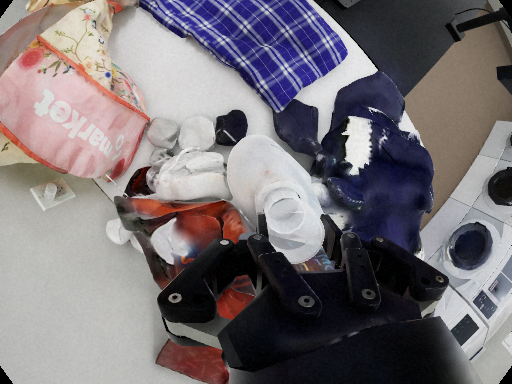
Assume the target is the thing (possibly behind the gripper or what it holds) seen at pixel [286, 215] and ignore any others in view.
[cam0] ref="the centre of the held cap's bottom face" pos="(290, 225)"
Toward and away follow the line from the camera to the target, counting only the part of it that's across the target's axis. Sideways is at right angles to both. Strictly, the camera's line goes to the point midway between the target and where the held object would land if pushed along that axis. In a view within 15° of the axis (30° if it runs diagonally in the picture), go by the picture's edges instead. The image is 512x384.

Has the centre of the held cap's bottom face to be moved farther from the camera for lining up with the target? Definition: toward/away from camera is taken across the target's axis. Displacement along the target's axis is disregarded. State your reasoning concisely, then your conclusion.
Leading end at (290, 225), target at (286, 215)
Gap along the axis ≈ 30.4 mm
Pushed straight on, it lands at (285, 212)
Its miss has a component of 3.4 px closer to the camera
Scale that way ≈ 0.95 px/mm
Offset = 3.4 / 0.95 = 3.6 mm
So: yes

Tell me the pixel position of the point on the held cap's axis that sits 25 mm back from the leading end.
(296, 237)

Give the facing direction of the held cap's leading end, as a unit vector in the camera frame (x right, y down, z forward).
[-0.01, -0.20, 0.98]

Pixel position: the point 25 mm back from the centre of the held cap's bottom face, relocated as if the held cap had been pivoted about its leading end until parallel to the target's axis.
(296, 240)

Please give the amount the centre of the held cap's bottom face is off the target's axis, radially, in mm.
3.6 mm
